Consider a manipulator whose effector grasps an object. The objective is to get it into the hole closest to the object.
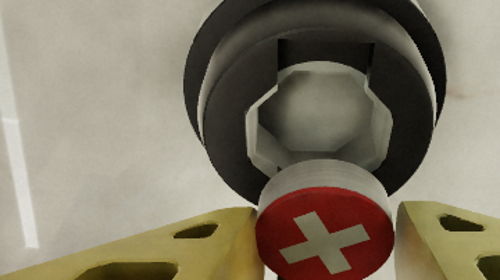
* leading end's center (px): (323, 209)
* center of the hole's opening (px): (319, 130)
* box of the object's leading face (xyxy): [258, 157, 389, 253]
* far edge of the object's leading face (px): (327, 253)
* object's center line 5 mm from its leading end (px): (323, 231)
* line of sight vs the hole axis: 34°
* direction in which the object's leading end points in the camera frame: [0.02, -0.62, 0.78]
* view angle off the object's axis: 43°
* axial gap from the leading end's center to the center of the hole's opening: 0.0116 m
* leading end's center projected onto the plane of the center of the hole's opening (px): (320, 166)

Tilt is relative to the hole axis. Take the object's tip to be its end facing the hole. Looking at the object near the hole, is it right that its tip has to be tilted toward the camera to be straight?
Yes

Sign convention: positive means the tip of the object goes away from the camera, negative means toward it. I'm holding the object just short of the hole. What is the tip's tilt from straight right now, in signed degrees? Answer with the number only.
2

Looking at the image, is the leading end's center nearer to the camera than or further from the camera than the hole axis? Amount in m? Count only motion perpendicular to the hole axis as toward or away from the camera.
0.0082 m further

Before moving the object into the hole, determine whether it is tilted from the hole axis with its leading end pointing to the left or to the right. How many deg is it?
3° right

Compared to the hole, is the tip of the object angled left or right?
Right.
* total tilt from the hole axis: 4°
